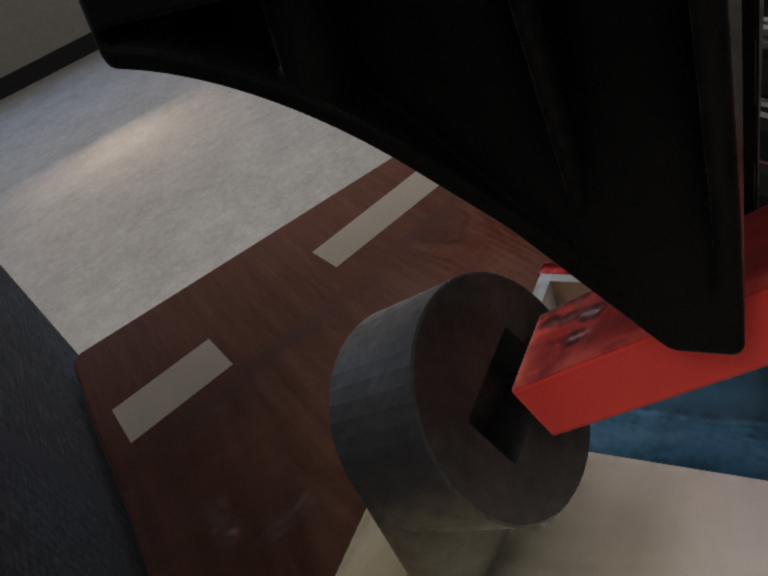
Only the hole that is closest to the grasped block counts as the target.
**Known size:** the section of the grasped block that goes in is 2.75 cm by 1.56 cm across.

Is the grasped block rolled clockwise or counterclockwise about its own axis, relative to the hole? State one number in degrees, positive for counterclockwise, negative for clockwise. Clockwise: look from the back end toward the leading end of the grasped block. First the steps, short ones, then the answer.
Across its leading end, its midline runs from (523, 350) to (565, 395)
Matched to the hole, that would run from (522, 352) to (565, 393)
So it's rolled about 6° clockwise
So: -6

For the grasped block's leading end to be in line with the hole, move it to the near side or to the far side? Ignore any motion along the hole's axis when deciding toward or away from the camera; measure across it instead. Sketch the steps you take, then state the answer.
Leading end at (544, 373), hole at (510, 392)
Gap along the axis ≈ 6.2 mm
Pushed straight in, it lands at (524, 378)
Its miss has a component of 17.1 px to the far side
Scale that way ≈ 2.77 px/mm
Offset = 17.1 / 2.77 = 6.2 mm
So: Near side

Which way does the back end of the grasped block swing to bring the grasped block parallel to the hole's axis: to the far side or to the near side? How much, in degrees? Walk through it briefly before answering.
If it were straight, the grasped block would be seen about 52° from end-on
It's seen about 56° from end-on
Its back end leans 56 - 52 = 4° to the far side, so its leading end points to the near side
So: 4° to the near side

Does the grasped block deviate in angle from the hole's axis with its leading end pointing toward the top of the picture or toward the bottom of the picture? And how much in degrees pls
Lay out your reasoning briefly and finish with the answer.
Leading end at (544, 373)
50 mm back along its center line: (754, 287)
If it were straight, that would be at (760, 317)
The difference has a component of 31.5 px toward the top of the picture
At about 5.57 px/mm, that's 31.5 / 5.57 = 5.7 mm
Its back end leans asin(5.7 / 50) = 7° that way, so its leading end points toward the bottom of the picture
So: 7° down

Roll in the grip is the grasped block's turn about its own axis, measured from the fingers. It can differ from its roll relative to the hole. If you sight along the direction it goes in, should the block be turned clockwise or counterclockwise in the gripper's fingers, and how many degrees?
Clockwise, 6 degrees

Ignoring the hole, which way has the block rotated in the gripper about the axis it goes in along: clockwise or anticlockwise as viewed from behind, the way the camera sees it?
anticlockwise

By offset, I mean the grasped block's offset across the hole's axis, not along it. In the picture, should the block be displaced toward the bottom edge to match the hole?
Yes

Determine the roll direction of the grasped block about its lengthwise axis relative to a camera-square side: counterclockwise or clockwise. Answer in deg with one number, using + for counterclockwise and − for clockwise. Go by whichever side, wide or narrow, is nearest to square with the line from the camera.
32
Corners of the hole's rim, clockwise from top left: (505, 325), (548, 368), (515, 465), (467, 421)
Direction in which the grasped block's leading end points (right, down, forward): [-0.62, 0.40, 0.67]
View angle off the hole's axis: 49°
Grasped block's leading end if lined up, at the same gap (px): (530, 387)
